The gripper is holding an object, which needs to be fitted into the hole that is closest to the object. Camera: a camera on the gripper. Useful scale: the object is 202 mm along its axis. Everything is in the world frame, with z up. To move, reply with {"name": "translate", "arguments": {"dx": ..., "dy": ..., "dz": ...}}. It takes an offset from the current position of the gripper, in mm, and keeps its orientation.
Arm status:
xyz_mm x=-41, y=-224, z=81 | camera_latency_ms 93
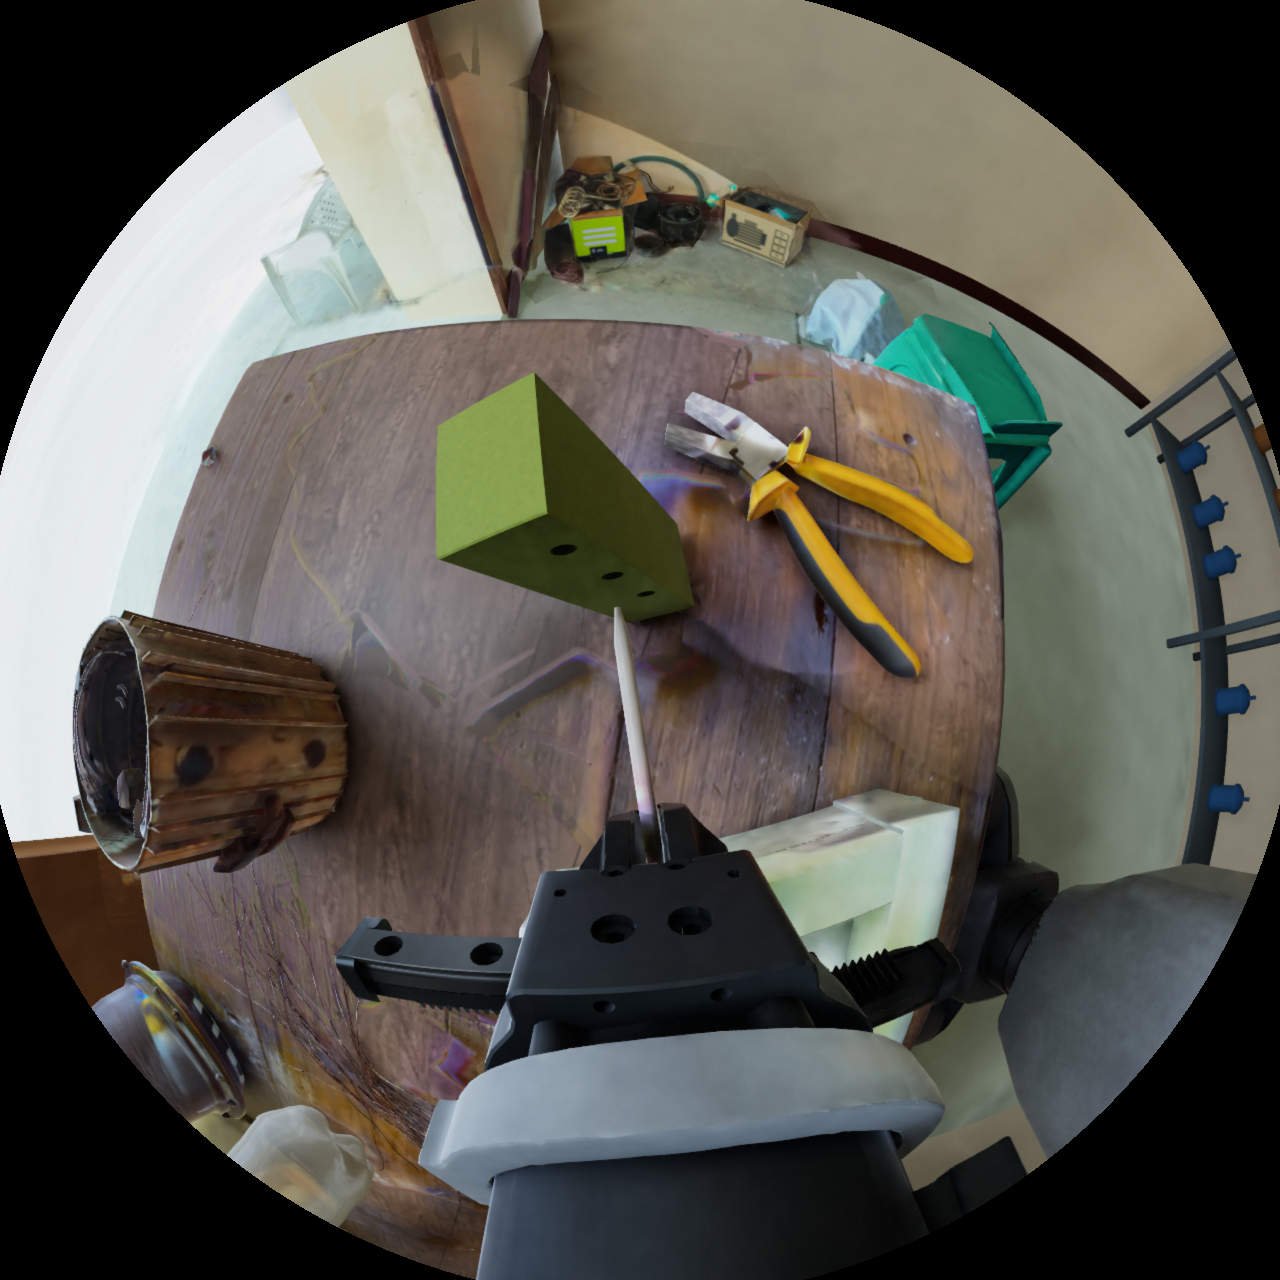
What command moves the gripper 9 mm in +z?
{"name": "translate", "arguments": {"dx": 0, "dy": 0, "dz": 9}}
